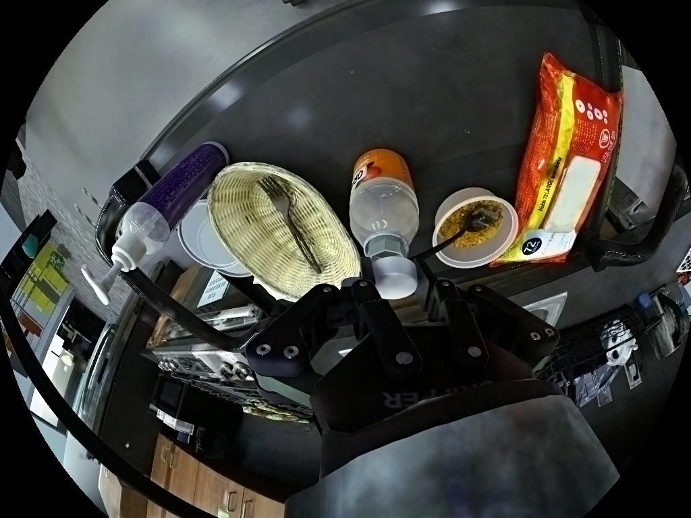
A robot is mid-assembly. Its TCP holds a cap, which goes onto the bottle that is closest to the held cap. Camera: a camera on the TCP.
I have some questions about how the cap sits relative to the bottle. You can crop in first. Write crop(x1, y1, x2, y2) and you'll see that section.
crop(340, 190, 440, 290)
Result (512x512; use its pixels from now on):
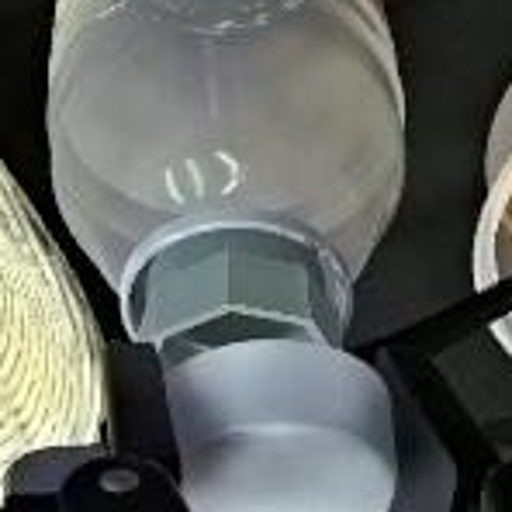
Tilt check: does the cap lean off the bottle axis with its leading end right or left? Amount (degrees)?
Right, 1°
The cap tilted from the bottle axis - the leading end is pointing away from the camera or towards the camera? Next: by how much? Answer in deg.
Towards, 6°
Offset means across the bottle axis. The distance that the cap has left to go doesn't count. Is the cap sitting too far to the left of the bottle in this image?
No
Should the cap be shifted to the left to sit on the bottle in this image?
Yes
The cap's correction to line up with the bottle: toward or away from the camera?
Toward
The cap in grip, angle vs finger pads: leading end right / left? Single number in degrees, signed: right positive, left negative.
+3
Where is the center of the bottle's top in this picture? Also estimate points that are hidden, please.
(241, 379)
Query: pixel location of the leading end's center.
(267, 414)
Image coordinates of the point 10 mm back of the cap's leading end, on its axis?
(270, 477)
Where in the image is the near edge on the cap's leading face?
(262, 337)
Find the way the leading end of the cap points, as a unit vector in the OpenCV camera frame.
[0.07, -0.79, 0.60]
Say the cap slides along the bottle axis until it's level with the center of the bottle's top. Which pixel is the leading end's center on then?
(266, 397)
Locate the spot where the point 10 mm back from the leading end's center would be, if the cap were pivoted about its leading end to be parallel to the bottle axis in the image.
(271, 473)
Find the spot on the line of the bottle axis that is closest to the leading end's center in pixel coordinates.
(242, 397)
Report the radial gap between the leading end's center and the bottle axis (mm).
5 mm
